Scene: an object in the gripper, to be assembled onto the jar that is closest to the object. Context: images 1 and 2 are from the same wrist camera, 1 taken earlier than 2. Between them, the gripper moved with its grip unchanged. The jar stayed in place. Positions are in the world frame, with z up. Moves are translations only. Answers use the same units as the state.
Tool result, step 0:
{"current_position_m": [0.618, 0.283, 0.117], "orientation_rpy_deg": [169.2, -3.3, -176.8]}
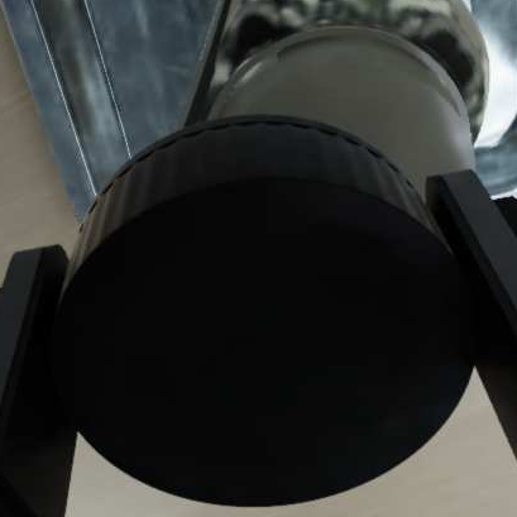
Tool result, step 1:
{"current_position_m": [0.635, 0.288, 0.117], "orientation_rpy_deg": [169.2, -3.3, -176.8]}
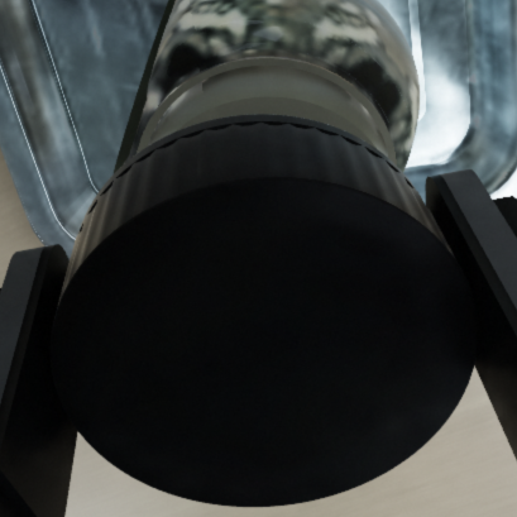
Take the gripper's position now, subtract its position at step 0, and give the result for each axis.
[0.017, 0.005, 0.000]
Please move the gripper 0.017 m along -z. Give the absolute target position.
[0.635, 0.288, 0.100]
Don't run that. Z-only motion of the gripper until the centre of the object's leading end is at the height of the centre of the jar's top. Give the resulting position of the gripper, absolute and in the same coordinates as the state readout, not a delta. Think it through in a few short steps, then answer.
Now at [0.635, 0.288, 0.117]
Move by [0.000, 0.000, -0.026]
x: 0.635 + 0.000 = 0.635
y: 0.288 + 0.000 = 0.288
z: 0.117 - 0.026 = 0.091
Final answer: [0.635, 0.288, 0.091]
